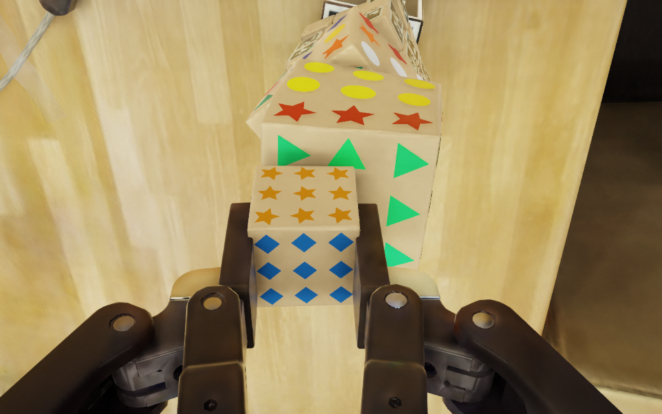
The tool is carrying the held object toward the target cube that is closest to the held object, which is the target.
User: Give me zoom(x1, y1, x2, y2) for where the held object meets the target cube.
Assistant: zoom(150, 24, 540, 414)
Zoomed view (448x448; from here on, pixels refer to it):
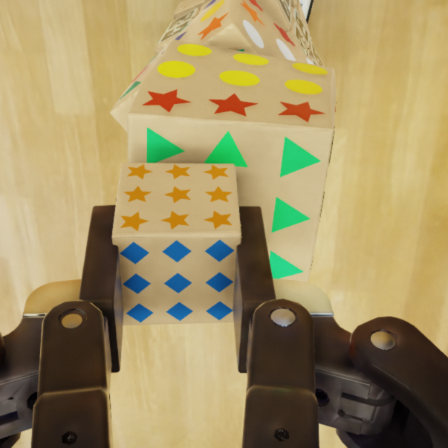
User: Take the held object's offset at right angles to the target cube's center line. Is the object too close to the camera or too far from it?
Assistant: Too close
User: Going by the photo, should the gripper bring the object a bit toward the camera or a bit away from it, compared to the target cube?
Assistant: A bit away from the camera, 1.6 mm.
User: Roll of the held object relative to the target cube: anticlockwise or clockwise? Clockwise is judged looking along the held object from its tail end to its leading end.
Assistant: Anticlockwise
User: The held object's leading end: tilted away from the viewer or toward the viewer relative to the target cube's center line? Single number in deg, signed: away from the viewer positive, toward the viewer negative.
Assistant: -3
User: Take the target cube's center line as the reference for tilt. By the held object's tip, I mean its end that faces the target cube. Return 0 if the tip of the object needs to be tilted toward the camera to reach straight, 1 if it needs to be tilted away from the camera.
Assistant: 1
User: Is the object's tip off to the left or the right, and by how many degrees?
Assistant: The left, 10°
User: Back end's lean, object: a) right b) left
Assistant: a
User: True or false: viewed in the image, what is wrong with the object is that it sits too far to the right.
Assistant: False
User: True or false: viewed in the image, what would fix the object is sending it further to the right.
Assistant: True
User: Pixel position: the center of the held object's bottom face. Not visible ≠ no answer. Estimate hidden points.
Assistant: (178, 206)
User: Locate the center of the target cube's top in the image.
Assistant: (221, 210)
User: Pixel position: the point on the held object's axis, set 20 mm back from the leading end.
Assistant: (178, 254)
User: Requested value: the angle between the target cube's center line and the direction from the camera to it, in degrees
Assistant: 33 degrees
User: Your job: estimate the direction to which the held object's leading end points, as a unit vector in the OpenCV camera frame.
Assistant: [-0.03, -0.61, 0.79]
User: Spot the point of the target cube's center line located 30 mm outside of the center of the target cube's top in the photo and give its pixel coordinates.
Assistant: (208, 274)
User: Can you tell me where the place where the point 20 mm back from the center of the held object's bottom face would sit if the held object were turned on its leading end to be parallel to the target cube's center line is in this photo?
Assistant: (165, 249)
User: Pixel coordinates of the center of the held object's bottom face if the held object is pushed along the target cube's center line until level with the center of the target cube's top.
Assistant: (182, 194)
